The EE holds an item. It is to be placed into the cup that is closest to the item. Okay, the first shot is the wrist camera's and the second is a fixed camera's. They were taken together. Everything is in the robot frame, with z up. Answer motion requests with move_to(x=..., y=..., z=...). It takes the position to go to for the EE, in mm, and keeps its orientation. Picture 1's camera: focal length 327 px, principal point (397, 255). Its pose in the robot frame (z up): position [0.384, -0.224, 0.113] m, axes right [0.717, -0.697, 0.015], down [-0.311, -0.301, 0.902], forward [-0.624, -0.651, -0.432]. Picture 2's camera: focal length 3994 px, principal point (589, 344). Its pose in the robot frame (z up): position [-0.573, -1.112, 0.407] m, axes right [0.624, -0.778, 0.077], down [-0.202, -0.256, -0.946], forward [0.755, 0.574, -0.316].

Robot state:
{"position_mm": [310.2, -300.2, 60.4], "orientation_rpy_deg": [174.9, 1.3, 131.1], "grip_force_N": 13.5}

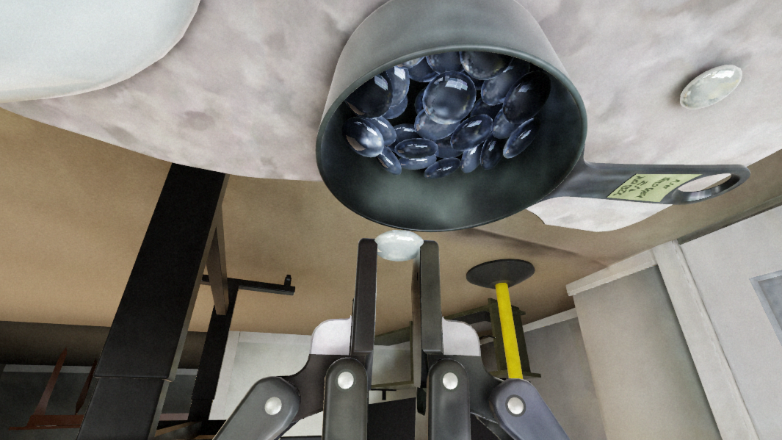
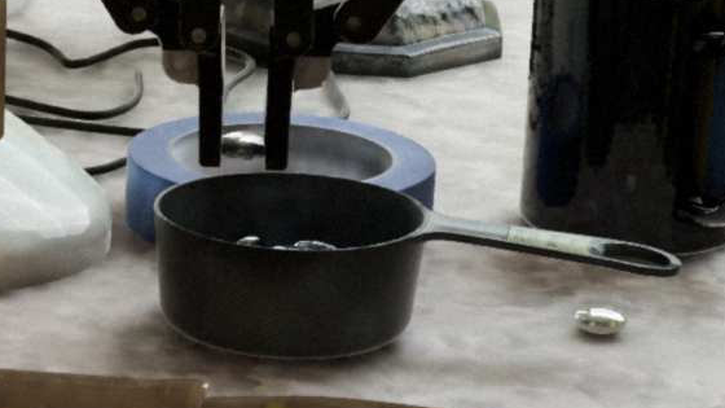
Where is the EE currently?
[310.2, -300.2, 60.4]
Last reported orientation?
[174.9, 1.3, 131.1]
